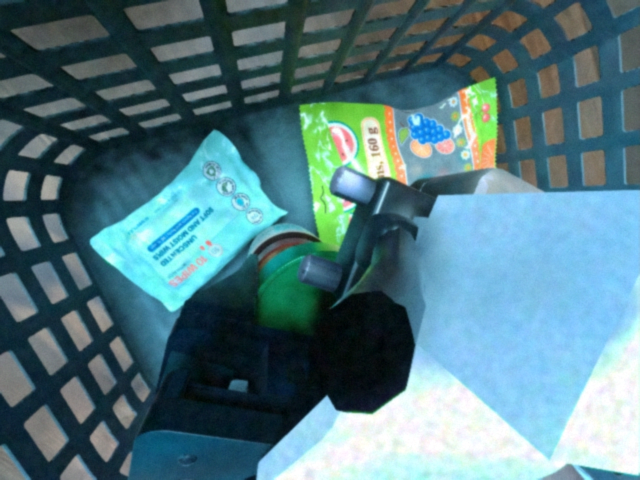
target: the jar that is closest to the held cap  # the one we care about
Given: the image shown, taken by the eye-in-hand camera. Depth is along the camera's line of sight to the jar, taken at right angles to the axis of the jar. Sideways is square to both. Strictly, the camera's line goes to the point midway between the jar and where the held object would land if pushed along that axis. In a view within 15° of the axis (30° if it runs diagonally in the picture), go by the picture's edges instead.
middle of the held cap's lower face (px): (314,306)
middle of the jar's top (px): (297,288)
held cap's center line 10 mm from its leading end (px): (318,315)
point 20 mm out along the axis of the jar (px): (302,300)
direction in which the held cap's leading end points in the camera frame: [-0.23, -0.16, 0.96]
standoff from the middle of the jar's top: 35.2 mm
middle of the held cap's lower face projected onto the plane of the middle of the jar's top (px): (303,284)
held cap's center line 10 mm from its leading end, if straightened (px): (318,315)
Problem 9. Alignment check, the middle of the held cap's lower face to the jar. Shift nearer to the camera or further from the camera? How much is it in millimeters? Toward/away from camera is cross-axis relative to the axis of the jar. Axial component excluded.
0.6 mm further
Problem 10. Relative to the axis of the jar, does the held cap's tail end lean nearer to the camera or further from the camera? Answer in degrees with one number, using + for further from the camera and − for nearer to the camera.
-0.5
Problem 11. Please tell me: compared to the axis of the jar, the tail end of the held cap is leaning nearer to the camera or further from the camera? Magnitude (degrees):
0.5 degrees nearer
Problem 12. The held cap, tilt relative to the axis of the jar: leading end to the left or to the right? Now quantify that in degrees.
0.4 degrees left
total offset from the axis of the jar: 4.4 mm
